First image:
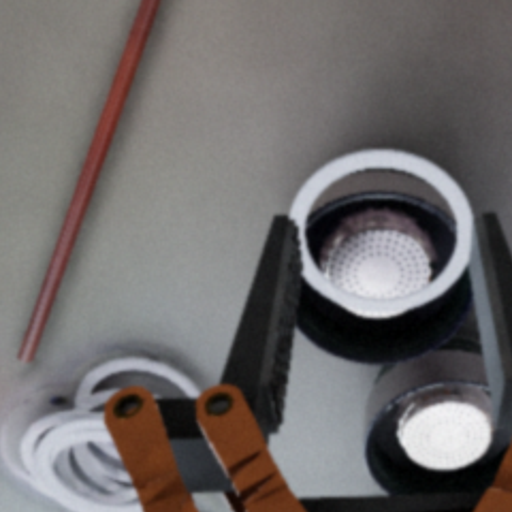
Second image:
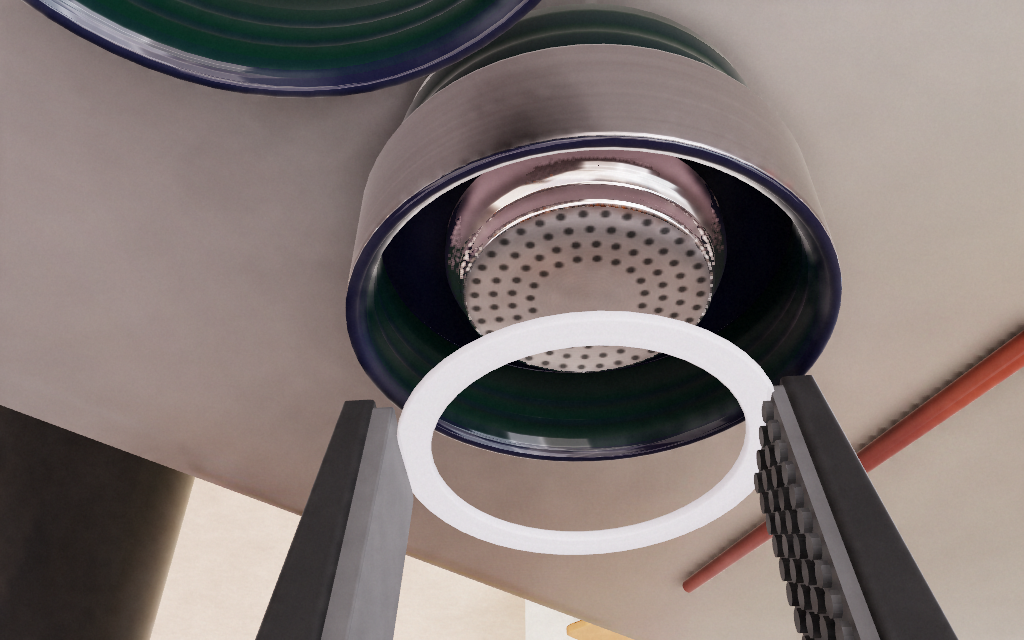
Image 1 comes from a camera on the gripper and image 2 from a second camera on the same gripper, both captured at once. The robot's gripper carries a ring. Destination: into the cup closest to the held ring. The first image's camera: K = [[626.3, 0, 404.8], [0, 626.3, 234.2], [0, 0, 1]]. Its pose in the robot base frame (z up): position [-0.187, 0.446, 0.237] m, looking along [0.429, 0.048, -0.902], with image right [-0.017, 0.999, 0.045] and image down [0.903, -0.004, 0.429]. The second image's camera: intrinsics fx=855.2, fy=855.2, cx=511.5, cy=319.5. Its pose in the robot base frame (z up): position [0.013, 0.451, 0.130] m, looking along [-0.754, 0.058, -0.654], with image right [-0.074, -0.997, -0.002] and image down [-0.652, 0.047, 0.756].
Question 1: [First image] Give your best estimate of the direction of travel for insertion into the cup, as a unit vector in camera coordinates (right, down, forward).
[-0.04, -0.43, 0.90]
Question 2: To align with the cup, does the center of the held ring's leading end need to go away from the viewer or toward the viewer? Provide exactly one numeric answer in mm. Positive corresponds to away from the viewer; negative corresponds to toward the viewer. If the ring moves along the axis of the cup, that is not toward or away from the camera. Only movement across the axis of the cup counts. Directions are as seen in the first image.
20.9
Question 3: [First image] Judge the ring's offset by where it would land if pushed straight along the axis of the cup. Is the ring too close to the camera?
Yes.
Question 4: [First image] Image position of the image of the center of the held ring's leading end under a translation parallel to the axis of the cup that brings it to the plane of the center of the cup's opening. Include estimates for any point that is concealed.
(381, 228)
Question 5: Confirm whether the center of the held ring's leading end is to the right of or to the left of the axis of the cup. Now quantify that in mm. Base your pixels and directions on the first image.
1.1 mm right
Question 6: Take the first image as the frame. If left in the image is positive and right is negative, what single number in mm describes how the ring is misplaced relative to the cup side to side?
-1.1 mm
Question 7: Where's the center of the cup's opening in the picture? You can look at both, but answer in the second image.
(589, 335)
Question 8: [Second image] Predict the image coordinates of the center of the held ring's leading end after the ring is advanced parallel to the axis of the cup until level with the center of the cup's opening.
(585, 419)
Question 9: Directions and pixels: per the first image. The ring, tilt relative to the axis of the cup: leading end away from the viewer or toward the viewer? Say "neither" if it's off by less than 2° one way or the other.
toward
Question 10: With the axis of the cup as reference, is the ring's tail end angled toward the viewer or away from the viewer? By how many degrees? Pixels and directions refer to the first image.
4.6° away
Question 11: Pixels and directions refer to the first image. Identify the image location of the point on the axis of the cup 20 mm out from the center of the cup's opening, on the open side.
(379, 317)
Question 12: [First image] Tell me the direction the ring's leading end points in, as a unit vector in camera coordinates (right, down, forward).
[-0.02, -0.50, 0.87]
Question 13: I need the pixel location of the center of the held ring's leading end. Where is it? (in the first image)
(381, 235)
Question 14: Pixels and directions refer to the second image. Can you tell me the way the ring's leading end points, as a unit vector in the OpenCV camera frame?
[-0.02, -0.70, 0.71]
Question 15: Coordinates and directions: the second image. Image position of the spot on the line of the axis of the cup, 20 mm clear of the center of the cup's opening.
(598, 458)
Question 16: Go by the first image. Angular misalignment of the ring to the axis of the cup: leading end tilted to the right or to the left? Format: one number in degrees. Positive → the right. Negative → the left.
1.5
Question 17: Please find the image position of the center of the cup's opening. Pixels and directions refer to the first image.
(379, 284)
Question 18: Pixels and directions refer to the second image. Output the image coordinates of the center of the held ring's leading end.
(587, 445)
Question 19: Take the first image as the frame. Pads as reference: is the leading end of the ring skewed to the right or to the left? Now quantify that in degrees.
Unclear from this view: somewhere between 47.0° left and 31.0° right. I'd look again from closer, or from another side.
